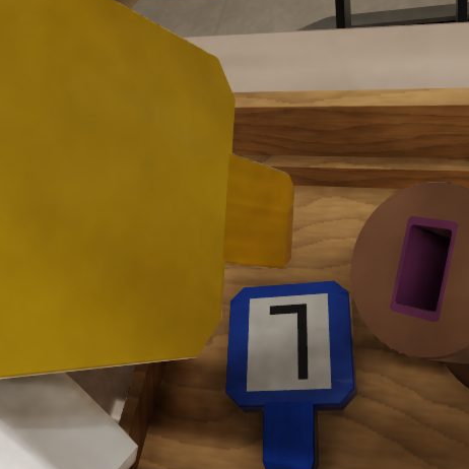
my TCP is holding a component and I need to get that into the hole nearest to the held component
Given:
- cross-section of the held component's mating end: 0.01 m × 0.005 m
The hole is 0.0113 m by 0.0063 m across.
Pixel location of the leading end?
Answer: (281, 223)

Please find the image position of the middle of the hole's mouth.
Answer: (423, 267)

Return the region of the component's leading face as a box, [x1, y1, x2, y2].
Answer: [263, 182, 299, 265]

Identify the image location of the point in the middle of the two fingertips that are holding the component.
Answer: (179, 203)

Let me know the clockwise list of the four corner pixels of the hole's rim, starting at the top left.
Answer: (411, 224), (452, 229), (435, 313), (394, 302)

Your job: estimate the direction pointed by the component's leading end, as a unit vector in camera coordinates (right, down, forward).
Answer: [0.57, 0.14, 0.81]

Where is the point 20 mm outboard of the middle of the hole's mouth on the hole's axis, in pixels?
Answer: (334, 240)

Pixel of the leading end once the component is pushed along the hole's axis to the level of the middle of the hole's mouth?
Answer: (410, 262)

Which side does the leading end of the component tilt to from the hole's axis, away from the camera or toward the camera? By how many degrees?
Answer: 12.1° away

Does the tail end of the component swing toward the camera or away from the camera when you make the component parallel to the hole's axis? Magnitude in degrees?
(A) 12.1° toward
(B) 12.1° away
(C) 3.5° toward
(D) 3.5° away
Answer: B

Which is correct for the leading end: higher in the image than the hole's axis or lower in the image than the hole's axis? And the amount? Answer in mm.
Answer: 0.1 mm higher

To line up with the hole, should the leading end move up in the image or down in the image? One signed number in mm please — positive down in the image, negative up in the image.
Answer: 0.1

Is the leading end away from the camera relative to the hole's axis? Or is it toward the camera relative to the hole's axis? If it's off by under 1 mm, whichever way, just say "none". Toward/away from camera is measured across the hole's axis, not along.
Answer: Away

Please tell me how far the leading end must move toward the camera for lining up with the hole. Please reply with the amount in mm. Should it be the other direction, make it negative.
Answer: 2.1

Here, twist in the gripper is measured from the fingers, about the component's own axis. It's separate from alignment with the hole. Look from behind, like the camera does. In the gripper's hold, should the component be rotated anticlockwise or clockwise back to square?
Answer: It should be rotated clockwise by 9.6 degrees.

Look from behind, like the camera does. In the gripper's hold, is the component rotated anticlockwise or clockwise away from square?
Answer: It's rotated anticlockwise by 9.6 degrees.

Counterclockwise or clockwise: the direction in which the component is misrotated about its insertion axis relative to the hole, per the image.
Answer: counterclockwise

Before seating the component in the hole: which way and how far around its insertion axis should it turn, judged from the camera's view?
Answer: clockwise 9.1°

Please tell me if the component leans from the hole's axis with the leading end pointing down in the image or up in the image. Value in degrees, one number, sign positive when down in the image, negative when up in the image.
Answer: -2.4

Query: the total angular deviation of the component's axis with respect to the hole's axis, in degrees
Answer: 12.3
